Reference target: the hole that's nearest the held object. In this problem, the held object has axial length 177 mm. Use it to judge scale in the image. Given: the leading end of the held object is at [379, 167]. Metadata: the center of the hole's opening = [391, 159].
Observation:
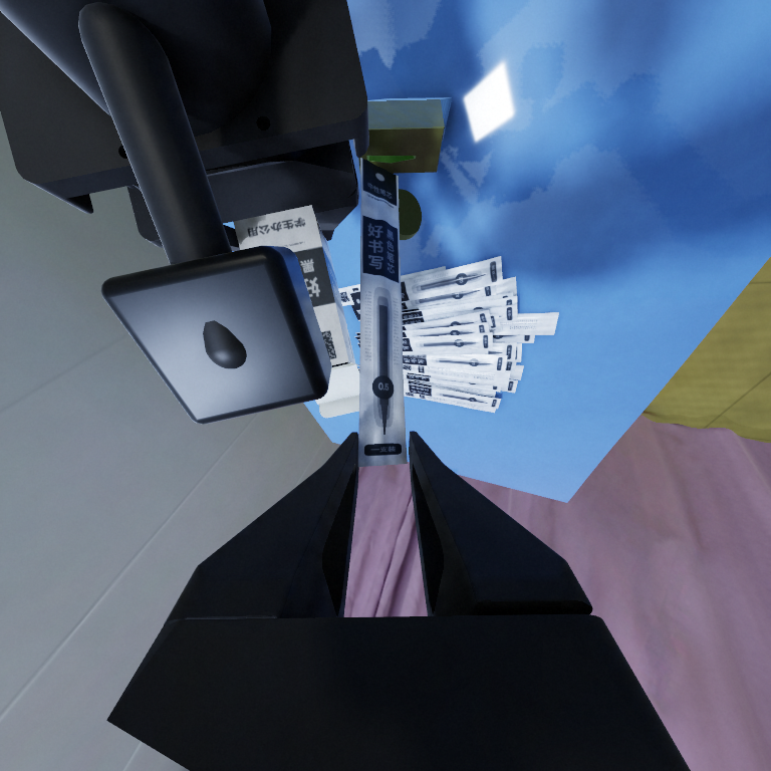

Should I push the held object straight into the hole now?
No. Swing the held object's back end 5.9° towards the camera, pivoting on its leading end. Move the held object 7.3 mm right. Then push it straight in.
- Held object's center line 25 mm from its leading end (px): [380, 200]
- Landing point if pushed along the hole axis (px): [379, 159]
